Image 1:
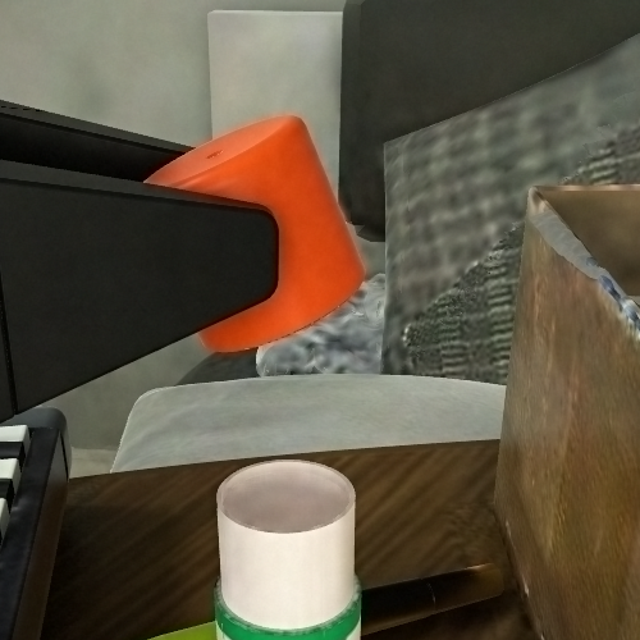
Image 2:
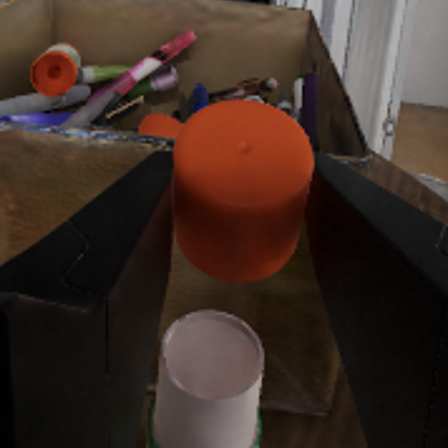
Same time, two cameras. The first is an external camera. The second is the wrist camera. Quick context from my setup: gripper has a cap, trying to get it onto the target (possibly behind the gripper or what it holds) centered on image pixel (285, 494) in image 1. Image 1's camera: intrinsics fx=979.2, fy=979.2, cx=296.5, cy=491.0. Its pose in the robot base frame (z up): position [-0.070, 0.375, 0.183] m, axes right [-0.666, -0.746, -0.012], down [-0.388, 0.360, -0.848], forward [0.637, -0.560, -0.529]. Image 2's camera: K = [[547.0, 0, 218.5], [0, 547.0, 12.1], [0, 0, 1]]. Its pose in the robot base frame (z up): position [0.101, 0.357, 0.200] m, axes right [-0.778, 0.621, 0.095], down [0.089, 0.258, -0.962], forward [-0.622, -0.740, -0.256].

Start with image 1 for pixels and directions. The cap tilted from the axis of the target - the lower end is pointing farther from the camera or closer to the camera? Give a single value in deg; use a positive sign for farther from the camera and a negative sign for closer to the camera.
-2
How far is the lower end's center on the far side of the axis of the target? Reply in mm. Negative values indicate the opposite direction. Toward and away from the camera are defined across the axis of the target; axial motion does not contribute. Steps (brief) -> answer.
Image 1: lower end at [283, 306], target at [285, 494]
Image 2: lower end at [236, 220], target at [212, 351]
Let g be the gap along the axis, d the offset away from image 1's camera, and s the offset to the right in image 1
s ≈ 0.2 mm
In image 1 it looks 27.3 mm out along the axis: 0.85 g + 0.53 d = 27.3
In image 2 it looks 1.8 mm across the axis (right is positive): -1.0 d - 0.05 s = 1.8
Solving: g = 33.2 mm, d = -1.8 mm
Answer: -1.8
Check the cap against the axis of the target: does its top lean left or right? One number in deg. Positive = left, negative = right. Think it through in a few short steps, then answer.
Lower end at [283, 306]
20 mm back along its center line: [224, 176]
If it were straight, that would be at [280, 165]
The difference has a component of 56.3 px left
At about 7.41 px/mm, that's 56.3 / 7.41 = 7.6 mm
Its top leans asin(7.6 / 20) = 22° that way, so its lower end points right
Answer: 22
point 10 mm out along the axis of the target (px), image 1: [284, 441]
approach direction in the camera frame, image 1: [0.01, 0.85, 0.53]
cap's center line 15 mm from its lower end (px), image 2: [241, 175]
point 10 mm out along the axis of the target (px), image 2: [216, 313]
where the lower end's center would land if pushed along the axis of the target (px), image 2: [220, 351]
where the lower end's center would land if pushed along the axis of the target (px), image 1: [287, 500]
